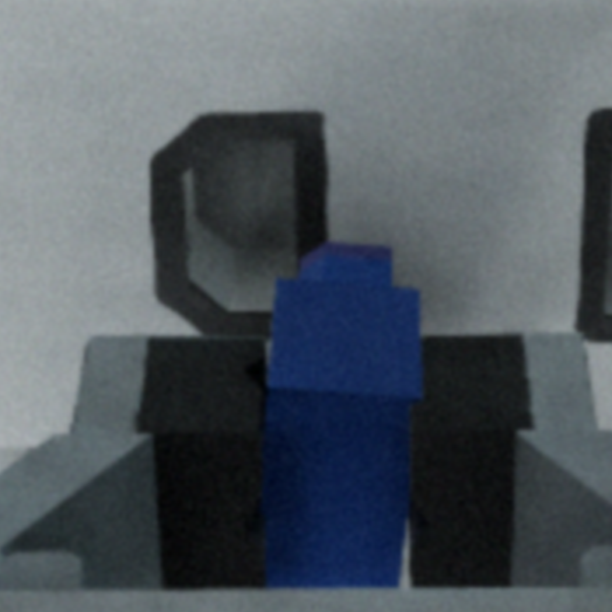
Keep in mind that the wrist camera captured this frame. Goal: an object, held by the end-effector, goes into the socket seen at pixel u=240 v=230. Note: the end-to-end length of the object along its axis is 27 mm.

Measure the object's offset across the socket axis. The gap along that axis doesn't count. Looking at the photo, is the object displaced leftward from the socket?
No

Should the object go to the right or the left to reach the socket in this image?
The left

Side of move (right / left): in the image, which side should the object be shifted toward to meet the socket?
Left

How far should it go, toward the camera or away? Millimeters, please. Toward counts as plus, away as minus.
+5.5 mm

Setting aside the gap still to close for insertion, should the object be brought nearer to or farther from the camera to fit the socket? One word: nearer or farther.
nearer
